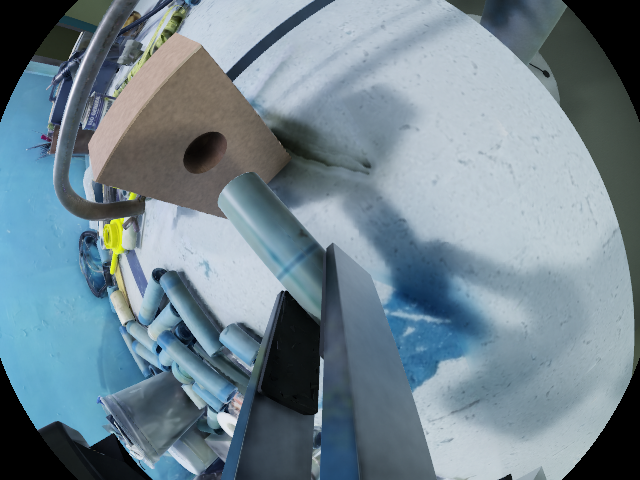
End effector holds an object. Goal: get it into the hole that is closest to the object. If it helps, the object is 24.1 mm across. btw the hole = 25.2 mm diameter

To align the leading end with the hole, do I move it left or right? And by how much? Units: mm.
0.4 mm left
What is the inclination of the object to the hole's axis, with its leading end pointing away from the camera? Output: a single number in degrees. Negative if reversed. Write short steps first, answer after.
If it were straight, the object would be seen about 57° from end-on
It's seen about 63° from end-on
Its back end leans 63 - 57 = 6° away from the camera, so its leading end points towards the camera
Answer: -6
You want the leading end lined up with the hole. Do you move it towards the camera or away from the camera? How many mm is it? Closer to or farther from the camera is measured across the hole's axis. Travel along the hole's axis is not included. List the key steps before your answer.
Leading end at (238, 190), hole at (205, 153)
Gap along the axis ≈ 25.0 mm
Pushed straight in, it lands at (213, 161)
Its miss has a component of 11.0 px away from the camera
Scale that way ≈ 1.26 px/mm
Offset = 11.0 / 1.26 = 8.7 mm
Answer: 8.7 mm towards
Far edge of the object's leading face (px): (244, 198)
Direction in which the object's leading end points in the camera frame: [-0.67, -0.74, 0.08]
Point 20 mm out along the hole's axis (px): (225, 176)
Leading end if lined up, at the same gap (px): (230, 183)
